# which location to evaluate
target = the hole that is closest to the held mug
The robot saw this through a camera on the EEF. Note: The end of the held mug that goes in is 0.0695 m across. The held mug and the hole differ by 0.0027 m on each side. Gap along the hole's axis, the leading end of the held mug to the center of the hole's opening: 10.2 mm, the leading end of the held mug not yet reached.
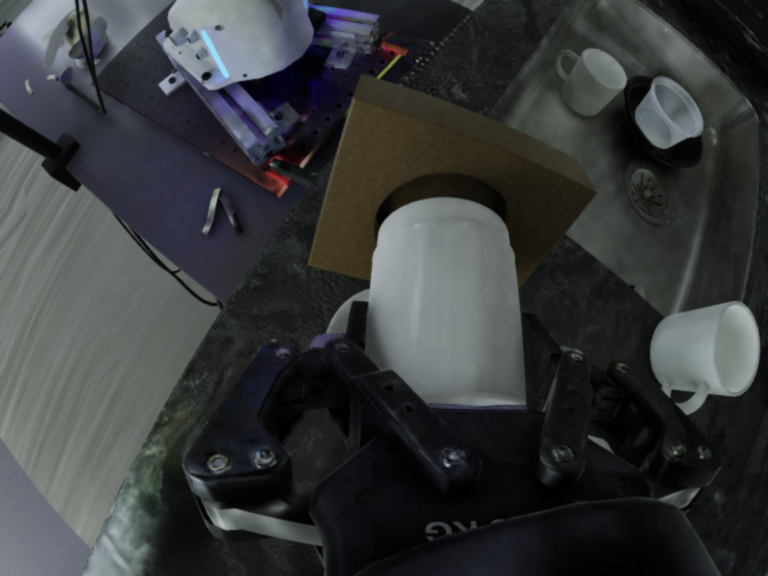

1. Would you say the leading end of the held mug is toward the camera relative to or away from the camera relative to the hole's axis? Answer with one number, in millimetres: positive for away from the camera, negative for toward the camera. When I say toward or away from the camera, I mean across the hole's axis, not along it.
-4.1

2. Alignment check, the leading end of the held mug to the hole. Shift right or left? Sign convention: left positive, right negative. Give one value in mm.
-0.5

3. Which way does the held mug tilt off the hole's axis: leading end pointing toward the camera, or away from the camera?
toward

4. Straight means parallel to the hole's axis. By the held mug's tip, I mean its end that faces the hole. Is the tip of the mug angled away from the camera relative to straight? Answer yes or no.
no

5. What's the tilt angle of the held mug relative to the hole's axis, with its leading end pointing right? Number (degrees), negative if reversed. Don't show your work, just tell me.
4
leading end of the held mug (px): [443, 239]
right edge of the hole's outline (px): [512, 226]
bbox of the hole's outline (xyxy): [373, 172, 512, 278]
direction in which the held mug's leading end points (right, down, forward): [0.07, -0.88, 0.47]
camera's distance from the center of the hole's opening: 20.3 cm
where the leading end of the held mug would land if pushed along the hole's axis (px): [442, 226]
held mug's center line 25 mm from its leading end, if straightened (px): [446, 275]
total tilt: 13°
